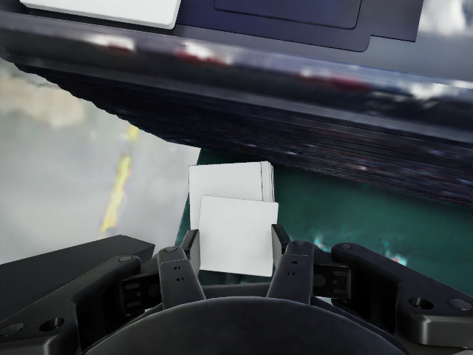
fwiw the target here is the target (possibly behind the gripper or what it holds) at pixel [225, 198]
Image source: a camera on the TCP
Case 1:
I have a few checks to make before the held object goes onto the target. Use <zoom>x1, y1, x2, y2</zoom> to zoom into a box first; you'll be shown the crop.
<zoom>110, 125, 340, 355</zoom>
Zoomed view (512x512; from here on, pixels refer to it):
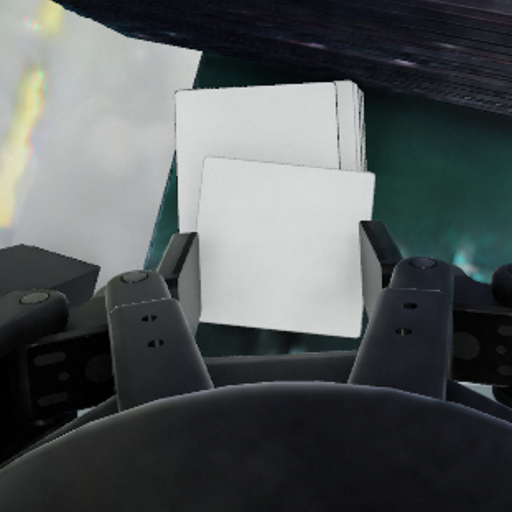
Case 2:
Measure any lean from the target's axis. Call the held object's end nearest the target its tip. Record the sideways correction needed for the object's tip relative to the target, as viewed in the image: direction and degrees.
Right, 7°
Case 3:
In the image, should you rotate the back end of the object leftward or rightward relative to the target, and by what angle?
Leftward, 7°
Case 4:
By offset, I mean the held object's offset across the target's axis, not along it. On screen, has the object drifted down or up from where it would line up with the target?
Down
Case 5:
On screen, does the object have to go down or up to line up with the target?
Up
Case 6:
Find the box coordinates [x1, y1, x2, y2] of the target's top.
[172, 79, 344, 245]
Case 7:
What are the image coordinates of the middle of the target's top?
(256, 163)
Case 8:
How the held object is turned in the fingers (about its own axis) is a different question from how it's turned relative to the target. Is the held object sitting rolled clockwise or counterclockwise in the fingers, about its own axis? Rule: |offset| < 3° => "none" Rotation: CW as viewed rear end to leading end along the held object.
clockwise
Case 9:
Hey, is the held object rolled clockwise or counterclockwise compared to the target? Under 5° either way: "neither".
clockwise
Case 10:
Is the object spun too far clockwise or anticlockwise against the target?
clockwise
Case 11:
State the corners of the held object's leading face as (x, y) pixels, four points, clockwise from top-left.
(204, 155), (374, 172), (359, 336), (186, 318)
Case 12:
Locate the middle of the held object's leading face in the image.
(281, 245)
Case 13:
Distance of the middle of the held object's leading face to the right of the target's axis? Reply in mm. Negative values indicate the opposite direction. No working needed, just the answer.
7.7
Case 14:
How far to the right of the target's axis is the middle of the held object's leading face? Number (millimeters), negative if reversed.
7.7
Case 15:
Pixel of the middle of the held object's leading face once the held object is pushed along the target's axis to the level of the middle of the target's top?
(283, 243)
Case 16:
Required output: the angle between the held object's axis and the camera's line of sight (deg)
9
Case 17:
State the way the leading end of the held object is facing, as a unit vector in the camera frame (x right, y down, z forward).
[0.00, 0.05, 1.00]
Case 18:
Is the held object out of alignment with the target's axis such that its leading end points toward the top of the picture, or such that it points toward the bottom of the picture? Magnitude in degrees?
1° up
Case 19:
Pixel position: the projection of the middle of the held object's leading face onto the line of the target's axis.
(254, 163)
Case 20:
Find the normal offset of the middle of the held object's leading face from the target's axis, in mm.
23.8
